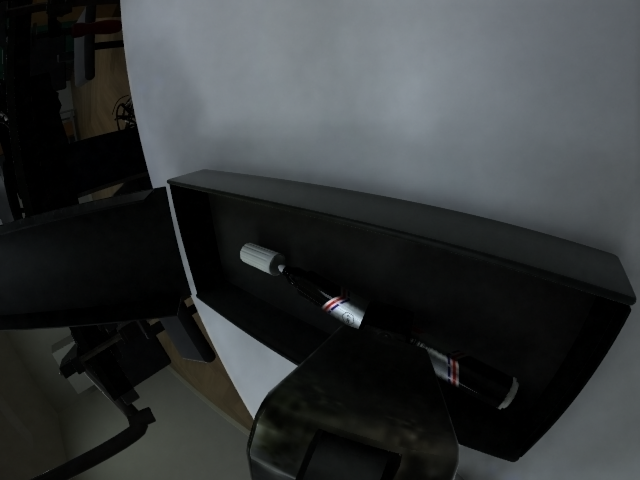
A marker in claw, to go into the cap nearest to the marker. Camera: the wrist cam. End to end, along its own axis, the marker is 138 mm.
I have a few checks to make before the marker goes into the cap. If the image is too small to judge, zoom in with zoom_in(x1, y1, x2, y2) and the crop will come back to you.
zoom_in(240, 230, 340, 330)
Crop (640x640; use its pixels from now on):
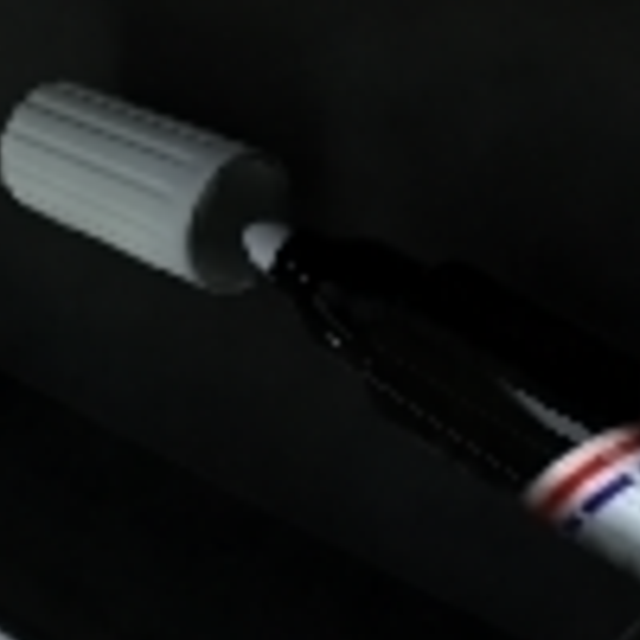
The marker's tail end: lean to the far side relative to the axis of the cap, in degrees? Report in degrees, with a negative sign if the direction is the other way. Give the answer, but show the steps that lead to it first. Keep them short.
If it were straight, the marker would be seen about 50° from end-on
It's seen about 55° from end-on
Its tail end leans 55 - 50 = 5° to the far side, so its leading end points to the near side
Answer: 5
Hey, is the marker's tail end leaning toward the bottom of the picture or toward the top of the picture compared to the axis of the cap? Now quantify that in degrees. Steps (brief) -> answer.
Leading end at (248, 230)
30 mm back along its center line: (506, 388)
If it were straight, that would be at (514, 337)
The difference has a component of 50.6 px toward the bottom of the picture
At about 12.36 px/mm, that's 50.6 / 12.36 = 4.1 mm
Its tail end leans asin(4.1 / 30) = 8° that way, so its leading end points toward the top of the picture
Answer: down, 8°
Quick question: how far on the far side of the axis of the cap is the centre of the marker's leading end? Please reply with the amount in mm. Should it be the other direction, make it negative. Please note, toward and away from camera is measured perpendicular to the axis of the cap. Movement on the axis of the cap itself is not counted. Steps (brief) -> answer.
Leading end at (248, 230), cap at (243, 223)
Gap along the axis ≈ 2.3 mm
Pushed straight in, it lands at (230, 223)
Its miss has a component of 12.1 px to the near side
Scale that way ≈ 7.19 px/mm
Offset = 12.1 / 7.19 = 1.7 mm
Answer: -1.7
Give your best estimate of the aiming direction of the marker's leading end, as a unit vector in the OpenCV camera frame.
[-0.77, -0.38, 0.51]
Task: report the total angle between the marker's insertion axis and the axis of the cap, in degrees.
9°
